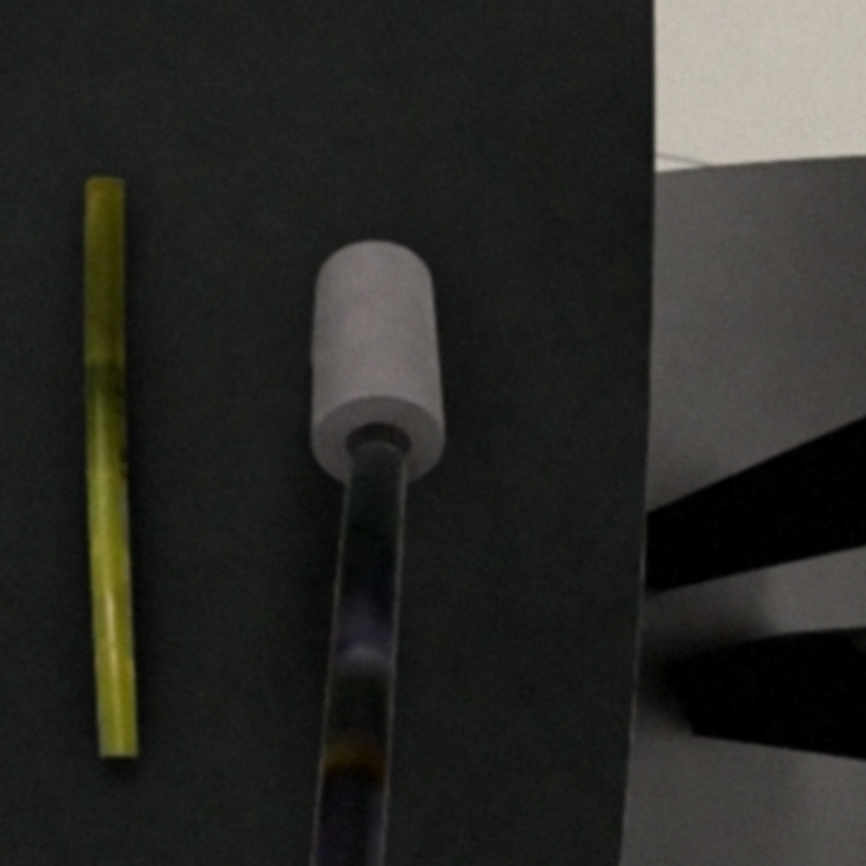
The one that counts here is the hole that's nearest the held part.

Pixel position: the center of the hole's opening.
[378, 444]
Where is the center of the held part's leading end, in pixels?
[378, 454]
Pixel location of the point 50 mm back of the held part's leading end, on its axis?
[354, 778]
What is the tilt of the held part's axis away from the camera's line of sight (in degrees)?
47 degrees
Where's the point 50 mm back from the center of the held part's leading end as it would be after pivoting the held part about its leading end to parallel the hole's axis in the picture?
[386, 767]
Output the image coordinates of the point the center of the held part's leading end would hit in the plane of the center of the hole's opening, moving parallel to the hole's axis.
[377, 446]
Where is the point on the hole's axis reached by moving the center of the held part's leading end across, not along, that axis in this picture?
[378, 451]
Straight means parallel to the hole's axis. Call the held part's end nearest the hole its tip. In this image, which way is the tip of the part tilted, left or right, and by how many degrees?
Right, 4 degrees
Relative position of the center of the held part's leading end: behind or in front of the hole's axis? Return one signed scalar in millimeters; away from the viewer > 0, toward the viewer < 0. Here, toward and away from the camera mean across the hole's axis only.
0.5
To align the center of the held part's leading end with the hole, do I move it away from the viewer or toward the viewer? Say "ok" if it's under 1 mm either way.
ok
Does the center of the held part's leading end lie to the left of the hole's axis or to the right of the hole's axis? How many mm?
left, 0.1 mm
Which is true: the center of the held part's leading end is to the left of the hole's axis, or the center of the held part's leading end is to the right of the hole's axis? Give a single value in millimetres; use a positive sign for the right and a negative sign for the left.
-0.1
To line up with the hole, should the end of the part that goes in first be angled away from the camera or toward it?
away
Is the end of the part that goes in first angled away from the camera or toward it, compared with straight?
toward
